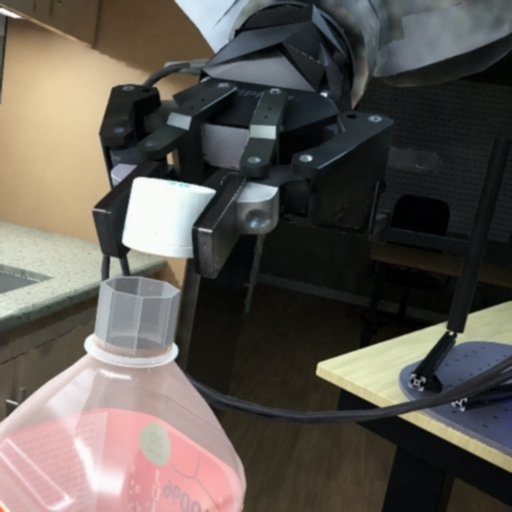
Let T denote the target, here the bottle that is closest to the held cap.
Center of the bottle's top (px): (141, 286)
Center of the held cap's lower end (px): (167, 248)
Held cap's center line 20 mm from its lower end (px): (175, 193)
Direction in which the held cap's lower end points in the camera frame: [-0.17, 0.97, 0.17]
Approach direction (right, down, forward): [-0.17, 0.97, 0.18]
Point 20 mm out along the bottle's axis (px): (149, 230)
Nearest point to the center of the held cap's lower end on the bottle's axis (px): (146, 251)
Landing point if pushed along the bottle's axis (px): (162, 280)

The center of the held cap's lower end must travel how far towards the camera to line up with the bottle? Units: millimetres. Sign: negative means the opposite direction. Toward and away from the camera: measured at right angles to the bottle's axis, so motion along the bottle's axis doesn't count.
12

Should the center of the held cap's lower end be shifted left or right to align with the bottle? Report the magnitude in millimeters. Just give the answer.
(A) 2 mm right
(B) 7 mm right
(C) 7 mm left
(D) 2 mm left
C

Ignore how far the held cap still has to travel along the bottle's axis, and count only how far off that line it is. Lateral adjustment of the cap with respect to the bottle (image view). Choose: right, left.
Left
